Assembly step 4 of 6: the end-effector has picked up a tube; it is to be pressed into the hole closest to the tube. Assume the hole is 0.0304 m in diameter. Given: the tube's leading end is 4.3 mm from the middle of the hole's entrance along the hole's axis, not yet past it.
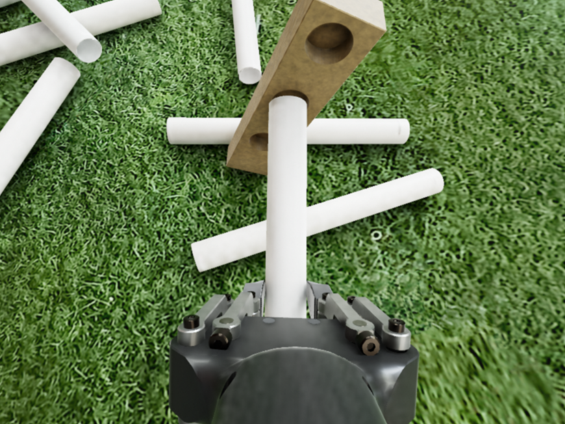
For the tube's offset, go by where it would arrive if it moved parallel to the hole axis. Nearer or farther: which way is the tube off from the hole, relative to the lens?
Nearer
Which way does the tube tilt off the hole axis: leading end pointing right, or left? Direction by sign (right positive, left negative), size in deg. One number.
-1
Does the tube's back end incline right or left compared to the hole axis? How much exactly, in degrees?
right, 1 degree
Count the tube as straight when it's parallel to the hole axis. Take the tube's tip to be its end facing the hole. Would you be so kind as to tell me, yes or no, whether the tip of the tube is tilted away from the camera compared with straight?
No
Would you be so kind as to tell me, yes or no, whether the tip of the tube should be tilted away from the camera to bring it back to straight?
Yes
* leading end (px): (287, 105)
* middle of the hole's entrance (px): (290, 103)
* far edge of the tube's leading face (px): (287, 113)
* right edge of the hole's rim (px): (309, 103)
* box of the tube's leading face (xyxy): [268, 95, 306, 113]
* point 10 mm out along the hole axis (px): (289, 113)
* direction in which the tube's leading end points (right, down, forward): [0.02, -0.99, 0.14]
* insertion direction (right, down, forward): [0.03, -0.93, 0.37]
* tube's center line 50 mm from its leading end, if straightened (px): (286, 160)
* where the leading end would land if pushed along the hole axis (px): (287, 100)
